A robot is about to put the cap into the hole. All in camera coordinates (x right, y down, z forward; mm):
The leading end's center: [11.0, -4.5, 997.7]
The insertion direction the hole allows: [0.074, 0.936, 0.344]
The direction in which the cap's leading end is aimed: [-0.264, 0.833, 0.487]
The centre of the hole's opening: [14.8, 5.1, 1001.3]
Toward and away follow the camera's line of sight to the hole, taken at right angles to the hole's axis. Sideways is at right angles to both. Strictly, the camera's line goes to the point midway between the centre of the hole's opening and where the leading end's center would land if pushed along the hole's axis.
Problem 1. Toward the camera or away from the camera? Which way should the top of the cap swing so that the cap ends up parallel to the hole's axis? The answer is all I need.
away

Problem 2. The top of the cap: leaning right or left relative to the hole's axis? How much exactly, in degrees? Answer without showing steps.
right, 19.4 degrees

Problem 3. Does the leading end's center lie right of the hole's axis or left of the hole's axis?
left
